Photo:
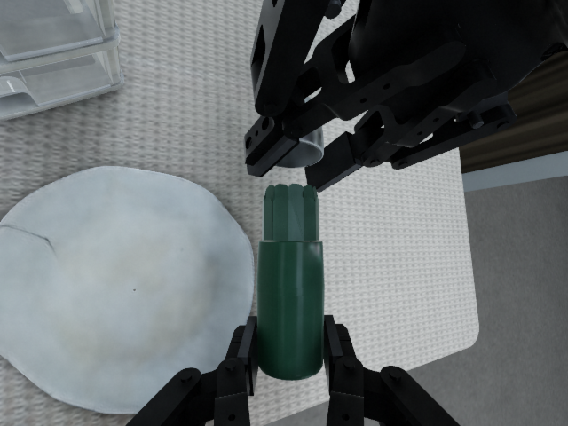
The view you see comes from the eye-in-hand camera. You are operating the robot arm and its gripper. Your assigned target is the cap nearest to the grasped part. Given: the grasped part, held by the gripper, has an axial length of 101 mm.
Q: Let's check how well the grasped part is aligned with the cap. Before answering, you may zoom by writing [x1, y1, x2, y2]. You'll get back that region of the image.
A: [130, 86, 470, 426]
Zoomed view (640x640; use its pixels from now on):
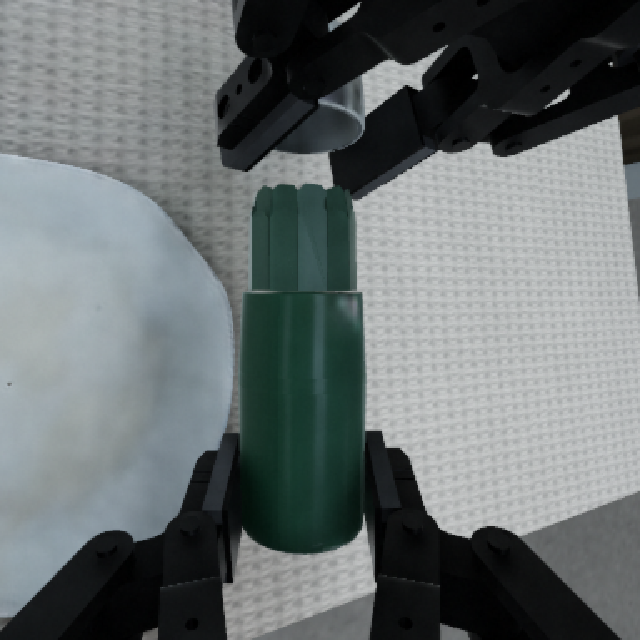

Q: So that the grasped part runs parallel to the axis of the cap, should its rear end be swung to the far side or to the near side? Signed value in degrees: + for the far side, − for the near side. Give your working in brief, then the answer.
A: If it were straight, the grasped part would be seen about 71° from end-on
It's seen about 80° from end-on
Its rear end leans 80 - 71 = 9° to the far side, so its leading end points to the near side
Final answer: -9
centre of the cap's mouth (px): [303, 130]
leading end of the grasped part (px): [302, 191]
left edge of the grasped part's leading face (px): [253, 191]
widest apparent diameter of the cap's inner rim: 109 px
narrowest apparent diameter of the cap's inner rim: 48 px
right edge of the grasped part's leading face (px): [350, 190]
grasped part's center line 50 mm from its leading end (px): [302, 353]
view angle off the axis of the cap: 65°
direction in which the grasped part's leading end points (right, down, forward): [0.00, -1.00, 0.08]
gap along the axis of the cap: 19.4 mm
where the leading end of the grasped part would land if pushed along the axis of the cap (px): [302, 133]
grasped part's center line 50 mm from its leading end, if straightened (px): [300, 355]
